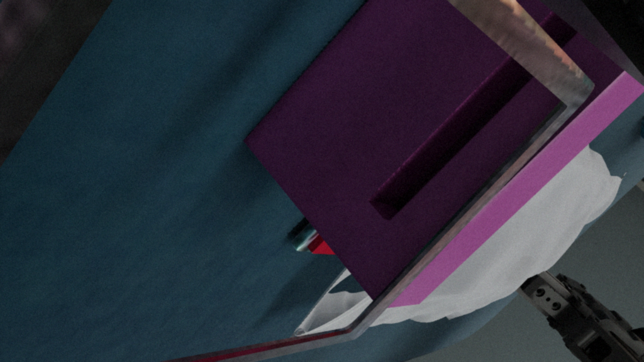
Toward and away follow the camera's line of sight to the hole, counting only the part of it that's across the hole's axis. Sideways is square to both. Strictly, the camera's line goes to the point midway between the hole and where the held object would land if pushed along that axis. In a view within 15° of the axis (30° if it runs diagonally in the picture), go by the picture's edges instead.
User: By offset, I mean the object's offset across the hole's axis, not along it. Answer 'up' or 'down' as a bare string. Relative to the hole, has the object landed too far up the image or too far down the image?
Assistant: down

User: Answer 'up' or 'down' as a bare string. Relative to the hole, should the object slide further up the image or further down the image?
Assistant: up

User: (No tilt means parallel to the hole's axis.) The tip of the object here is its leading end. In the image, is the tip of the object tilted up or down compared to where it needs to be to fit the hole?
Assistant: up

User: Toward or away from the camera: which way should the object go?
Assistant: Away from the camera

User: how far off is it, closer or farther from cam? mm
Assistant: closer, 18.2 mm

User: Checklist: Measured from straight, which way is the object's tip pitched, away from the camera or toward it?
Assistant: The tip is pitched 3° toward the camera.

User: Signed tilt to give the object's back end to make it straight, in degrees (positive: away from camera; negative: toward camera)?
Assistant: -3°
